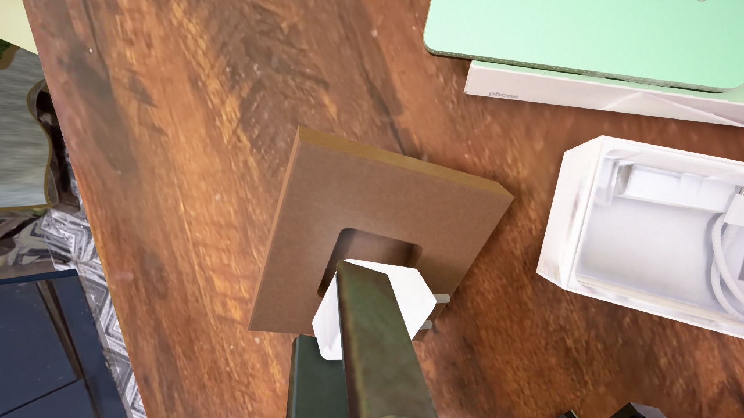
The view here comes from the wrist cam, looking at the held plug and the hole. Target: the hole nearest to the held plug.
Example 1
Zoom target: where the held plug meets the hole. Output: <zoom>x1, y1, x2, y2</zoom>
<zoom>230, 150, 450, 370</zoom>
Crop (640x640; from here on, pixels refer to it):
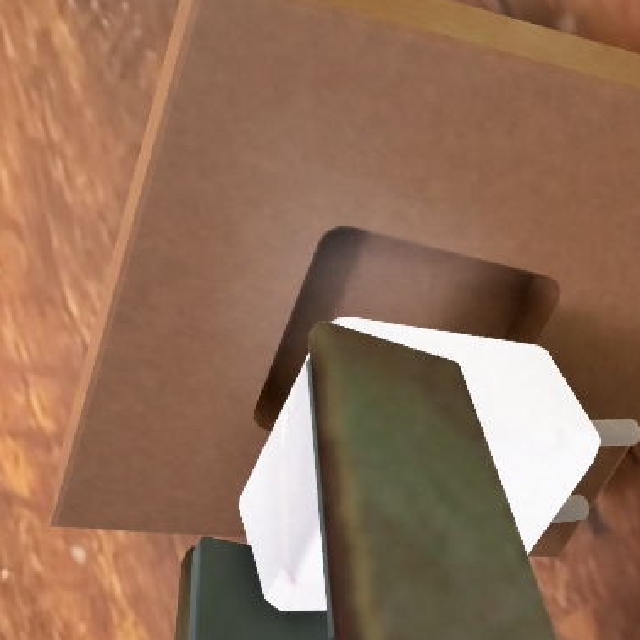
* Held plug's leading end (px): [392, 421]
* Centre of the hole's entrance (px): [406, 355]
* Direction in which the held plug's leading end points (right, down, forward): [-0.32, -0.57, 0.75]
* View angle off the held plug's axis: 54 deg
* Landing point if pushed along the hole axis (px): [377, 362]
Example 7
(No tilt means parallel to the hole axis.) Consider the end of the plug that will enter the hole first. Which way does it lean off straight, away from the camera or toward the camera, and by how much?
Toward the camera, 5°
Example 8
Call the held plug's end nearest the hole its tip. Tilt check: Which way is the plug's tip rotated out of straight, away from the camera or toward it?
The tip is rotated 5° toward the camera.
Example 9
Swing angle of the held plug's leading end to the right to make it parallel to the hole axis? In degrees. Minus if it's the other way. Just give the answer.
7
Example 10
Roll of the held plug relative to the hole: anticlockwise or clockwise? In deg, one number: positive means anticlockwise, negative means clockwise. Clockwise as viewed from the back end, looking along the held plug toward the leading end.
-3
